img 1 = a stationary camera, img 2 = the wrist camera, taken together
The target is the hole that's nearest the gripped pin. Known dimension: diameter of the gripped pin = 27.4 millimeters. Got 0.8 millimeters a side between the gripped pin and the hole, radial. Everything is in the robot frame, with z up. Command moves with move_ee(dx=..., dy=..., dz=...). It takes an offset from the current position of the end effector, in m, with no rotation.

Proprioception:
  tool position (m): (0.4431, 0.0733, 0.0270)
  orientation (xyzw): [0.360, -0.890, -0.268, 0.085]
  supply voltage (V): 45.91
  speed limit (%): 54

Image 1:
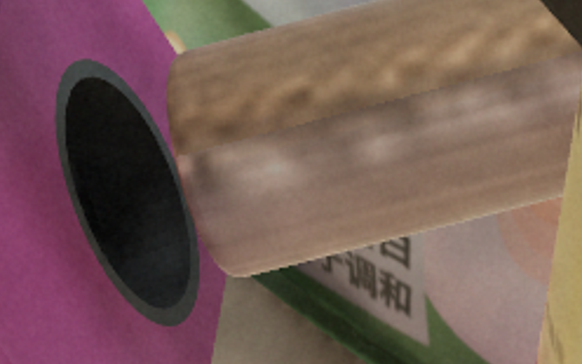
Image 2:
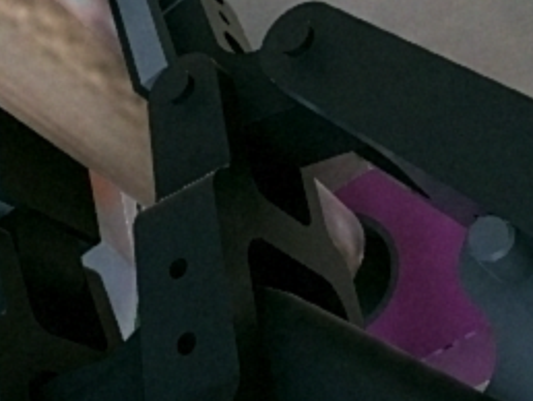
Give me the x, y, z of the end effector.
(0.4431, 0.0733, 0.0270)
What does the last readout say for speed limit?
54%
